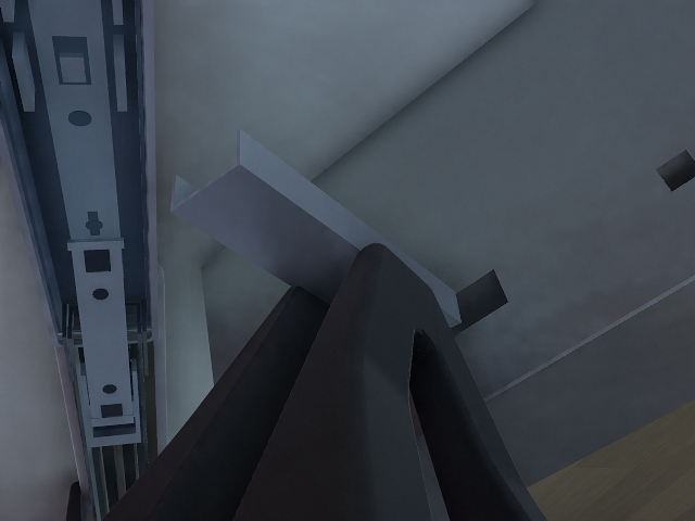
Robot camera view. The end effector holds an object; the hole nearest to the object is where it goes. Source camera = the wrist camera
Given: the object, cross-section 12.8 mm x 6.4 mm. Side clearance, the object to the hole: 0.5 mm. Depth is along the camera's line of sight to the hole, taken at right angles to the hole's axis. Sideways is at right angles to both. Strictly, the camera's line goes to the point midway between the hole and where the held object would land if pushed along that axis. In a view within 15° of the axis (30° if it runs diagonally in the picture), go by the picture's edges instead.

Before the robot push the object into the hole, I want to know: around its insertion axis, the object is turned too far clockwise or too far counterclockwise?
Too far clockwise
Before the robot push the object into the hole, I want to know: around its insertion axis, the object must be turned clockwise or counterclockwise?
Counterclockwise
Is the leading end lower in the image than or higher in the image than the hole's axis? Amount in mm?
Lower, 6 mm
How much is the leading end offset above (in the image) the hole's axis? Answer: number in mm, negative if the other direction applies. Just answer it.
-6
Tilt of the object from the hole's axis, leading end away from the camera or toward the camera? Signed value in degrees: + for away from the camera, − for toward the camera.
-1
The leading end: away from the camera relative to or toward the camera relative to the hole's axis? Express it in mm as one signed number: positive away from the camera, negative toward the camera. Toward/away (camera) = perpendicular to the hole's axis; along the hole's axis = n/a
2
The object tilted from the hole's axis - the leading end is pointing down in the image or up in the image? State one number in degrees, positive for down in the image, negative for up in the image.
1
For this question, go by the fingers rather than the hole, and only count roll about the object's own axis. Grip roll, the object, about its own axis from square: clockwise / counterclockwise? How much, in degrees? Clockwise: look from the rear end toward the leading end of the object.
Counterclockwise, 1°
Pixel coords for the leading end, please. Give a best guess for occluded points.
(426, 322)
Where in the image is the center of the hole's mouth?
(467, 306)
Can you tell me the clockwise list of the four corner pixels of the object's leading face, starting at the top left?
(394, 321), (455, 291), (461, 322), (399, 352)
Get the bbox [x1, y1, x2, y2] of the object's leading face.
[394, 291, 461, 352]
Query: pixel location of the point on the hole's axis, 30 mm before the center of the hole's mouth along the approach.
(361, 229)
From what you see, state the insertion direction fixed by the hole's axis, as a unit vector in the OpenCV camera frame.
[0.63, 0.42, 0.66]
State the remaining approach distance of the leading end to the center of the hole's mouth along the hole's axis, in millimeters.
4 mm
